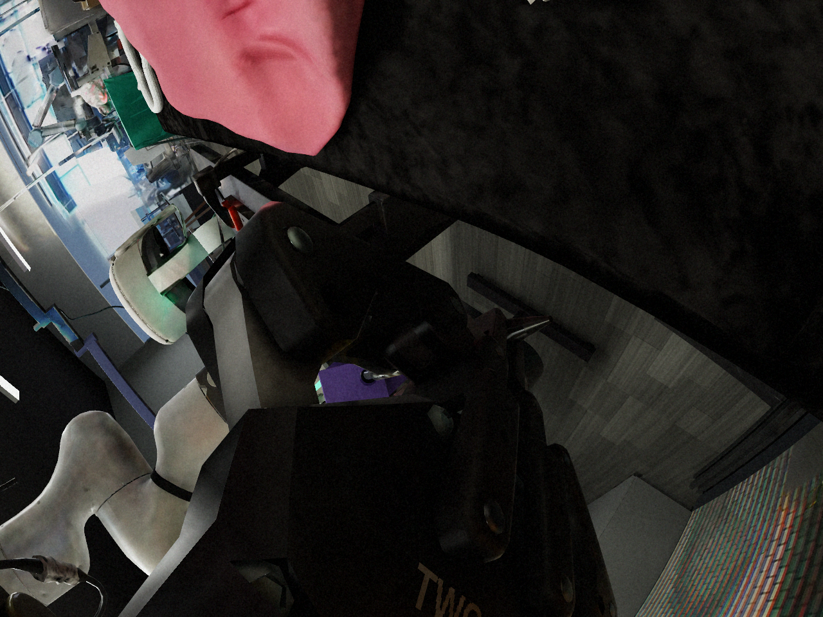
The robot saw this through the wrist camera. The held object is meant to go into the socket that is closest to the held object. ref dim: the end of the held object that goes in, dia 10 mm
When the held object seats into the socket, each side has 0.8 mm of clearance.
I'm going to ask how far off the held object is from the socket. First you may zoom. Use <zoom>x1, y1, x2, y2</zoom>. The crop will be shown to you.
<zoom>310, 340, 410, 440</zoom>
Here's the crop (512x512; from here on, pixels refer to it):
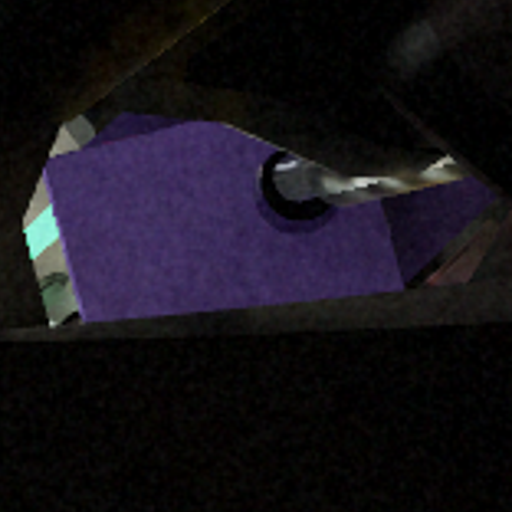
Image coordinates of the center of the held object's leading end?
[295, 177]
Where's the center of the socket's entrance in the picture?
[297, 190]
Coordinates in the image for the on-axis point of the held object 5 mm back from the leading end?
[312, 173]
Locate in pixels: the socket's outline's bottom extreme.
[297, 235]
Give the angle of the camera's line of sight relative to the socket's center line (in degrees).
3°
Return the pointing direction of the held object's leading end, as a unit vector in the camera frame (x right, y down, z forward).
[-0.51, 0.27, 0.81]
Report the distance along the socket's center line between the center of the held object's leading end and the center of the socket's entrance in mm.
Unclear from nearly end-on: about 0 to 14 mm. A side view would settle it.
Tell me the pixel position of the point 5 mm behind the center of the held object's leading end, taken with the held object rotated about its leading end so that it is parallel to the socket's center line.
[294, 179]
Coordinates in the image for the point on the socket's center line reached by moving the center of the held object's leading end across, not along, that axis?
[295, 194]
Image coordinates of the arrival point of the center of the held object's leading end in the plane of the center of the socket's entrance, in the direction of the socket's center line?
[296, 175]
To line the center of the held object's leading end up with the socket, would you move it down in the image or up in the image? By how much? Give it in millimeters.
down, 2.0 mm
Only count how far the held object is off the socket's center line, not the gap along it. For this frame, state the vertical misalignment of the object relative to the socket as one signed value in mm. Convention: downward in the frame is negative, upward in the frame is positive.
+2.0 mm
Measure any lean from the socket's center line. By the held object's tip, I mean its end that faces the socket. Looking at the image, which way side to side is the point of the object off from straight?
Left
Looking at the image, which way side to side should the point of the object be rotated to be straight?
Right
